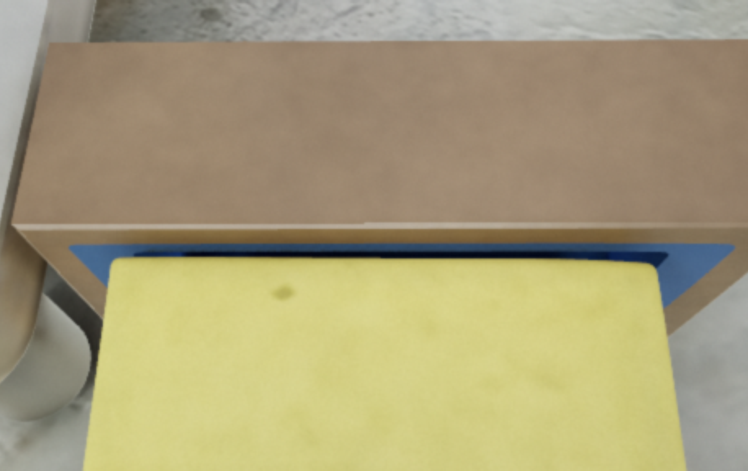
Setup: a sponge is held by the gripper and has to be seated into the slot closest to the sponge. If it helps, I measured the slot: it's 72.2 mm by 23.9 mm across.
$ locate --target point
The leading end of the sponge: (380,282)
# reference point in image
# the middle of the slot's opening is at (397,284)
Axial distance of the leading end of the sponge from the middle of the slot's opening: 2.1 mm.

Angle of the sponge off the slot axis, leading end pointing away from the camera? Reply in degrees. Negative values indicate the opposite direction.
-1

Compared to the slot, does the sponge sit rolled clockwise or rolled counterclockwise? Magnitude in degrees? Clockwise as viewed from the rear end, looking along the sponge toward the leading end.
0°

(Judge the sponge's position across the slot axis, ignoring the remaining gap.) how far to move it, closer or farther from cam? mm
farther, 6.1 mm

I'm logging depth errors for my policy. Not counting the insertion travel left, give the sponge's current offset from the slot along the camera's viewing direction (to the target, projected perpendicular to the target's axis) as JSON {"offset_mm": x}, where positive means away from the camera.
{"offset_mm": -6.1}

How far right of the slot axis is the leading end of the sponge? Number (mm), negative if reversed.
-2.4

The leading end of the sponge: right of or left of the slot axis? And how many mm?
2.4 mm left
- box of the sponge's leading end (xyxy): [111, 254, 657, 306]
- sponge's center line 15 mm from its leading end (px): (381,390)
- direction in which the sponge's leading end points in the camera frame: [0.01, -0.92, 0.40]
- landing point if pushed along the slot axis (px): (380,268)
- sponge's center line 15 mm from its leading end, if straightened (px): (382,389)
